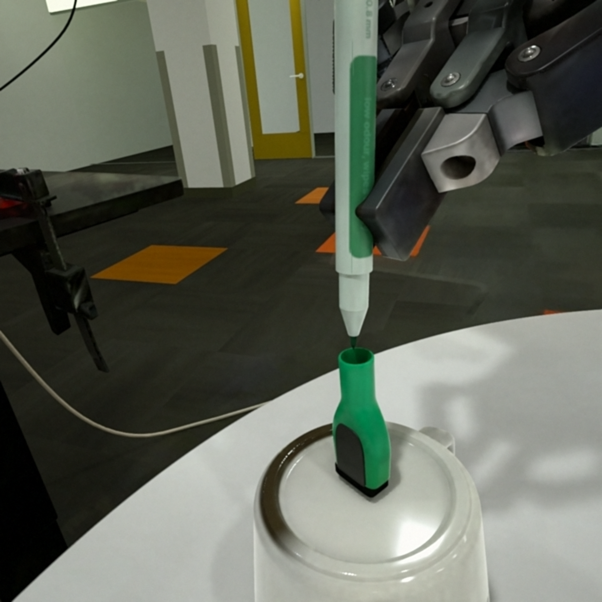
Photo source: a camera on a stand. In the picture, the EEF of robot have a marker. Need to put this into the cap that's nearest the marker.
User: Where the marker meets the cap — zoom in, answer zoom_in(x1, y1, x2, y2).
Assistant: zoom_in(280, 250, 420, 390)
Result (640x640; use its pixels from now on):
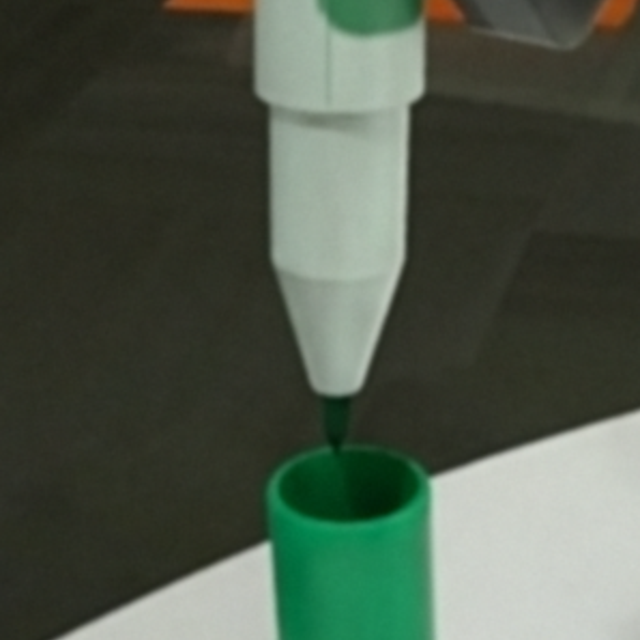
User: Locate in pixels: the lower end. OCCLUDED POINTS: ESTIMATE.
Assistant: (335, 456)
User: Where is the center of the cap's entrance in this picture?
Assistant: (348, 485)
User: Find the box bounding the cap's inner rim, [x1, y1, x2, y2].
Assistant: [277, 449, 419, 522]
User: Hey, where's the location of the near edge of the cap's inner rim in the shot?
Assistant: (350, 523)
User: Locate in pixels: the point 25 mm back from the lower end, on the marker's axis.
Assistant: (338, 89)
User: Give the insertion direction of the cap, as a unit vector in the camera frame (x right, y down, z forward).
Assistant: [0.09, 0.91, 0.41]
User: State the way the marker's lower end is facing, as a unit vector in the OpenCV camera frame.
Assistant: [0.03, 0.94, 0.34]
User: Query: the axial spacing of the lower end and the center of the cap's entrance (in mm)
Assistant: 1.9 mm
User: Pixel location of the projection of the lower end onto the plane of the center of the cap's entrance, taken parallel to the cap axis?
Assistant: (337, 481)
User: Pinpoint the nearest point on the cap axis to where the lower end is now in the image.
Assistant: (347, 460)
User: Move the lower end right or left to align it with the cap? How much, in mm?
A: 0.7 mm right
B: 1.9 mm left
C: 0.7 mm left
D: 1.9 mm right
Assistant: A
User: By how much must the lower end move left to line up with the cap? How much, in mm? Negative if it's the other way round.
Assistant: -0.7
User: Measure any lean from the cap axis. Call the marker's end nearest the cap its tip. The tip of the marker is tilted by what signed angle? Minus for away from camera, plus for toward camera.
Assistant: +4°
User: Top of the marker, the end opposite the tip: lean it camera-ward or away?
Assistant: Camera-ward
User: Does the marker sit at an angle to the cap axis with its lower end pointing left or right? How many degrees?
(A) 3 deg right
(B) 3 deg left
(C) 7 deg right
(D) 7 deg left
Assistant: B
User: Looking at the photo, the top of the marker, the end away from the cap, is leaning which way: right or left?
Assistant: right
